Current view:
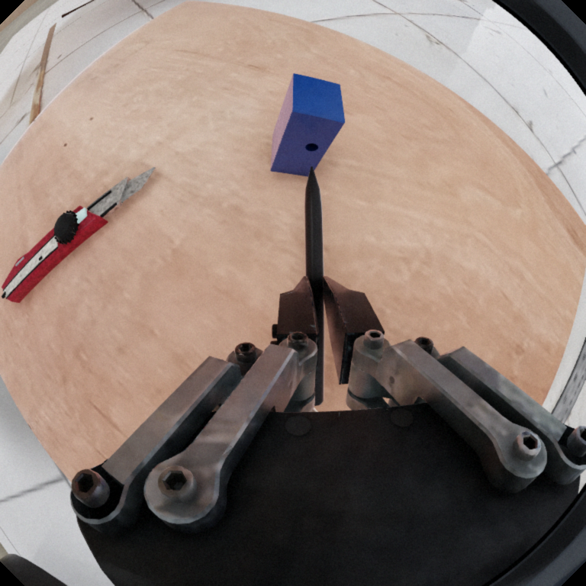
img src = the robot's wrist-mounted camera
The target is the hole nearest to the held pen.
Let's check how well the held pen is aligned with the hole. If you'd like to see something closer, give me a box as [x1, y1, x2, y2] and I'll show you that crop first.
[270, 110, 380, 220]
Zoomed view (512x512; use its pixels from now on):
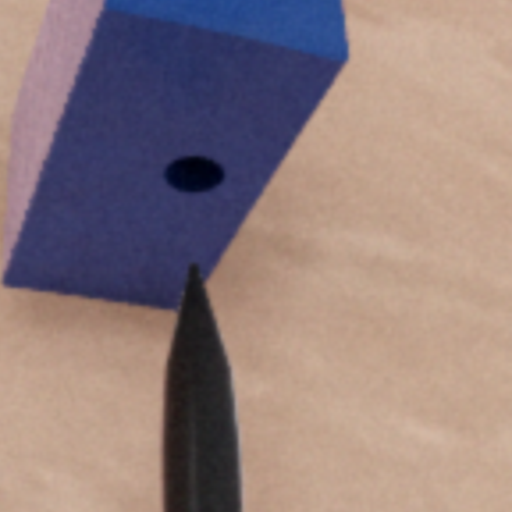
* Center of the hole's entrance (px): (194,174)
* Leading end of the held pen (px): (194,264)
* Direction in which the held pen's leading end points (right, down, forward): [-0.01, -1.00, 0.03]
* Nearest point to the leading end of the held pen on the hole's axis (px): (196,273)
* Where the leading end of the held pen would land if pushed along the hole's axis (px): (191,165)
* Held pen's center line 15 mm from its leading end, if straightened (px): (196,373)
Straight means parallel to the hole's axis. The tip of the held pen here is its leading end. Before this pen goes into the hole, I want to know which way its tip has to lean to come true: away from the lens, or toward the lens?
Away from the lens
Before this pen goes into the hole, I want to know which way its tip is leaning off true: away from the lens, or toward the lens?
Toward the lens
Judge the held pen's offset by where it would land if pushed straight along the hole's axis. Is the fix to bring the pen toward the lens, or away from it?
Away from the lens, 1.8 mm.
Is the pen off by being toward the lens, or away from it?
Toward the lens, 1.8 mm.
